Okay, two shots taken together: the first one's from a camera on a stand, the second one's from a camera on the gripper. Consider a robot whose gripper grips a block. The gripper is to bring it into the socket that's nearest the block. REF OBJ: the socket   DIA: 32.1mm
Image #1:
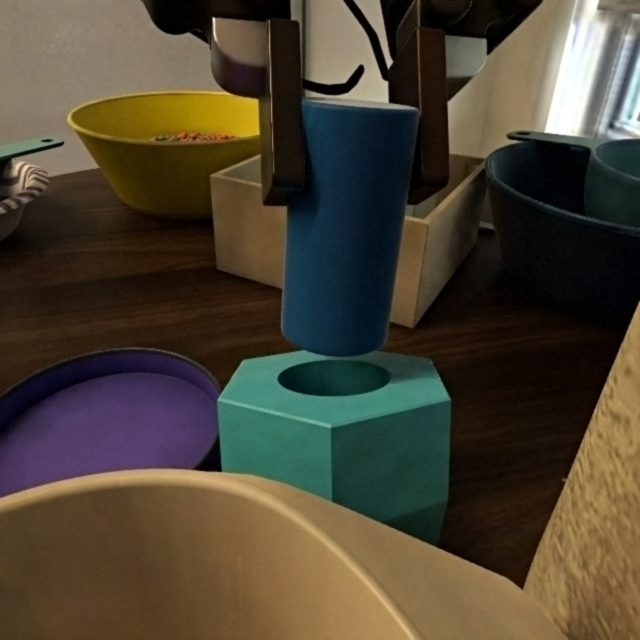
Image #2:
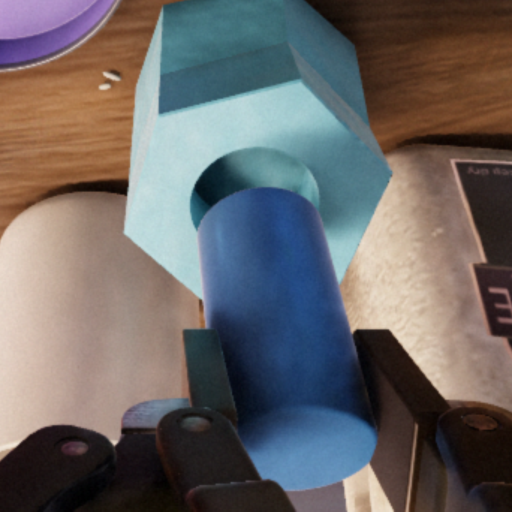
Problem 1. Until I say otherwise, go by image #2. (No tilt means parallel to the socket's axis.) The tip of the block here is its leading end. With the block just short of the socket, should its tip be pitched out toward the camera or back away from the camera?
Back away from the camera
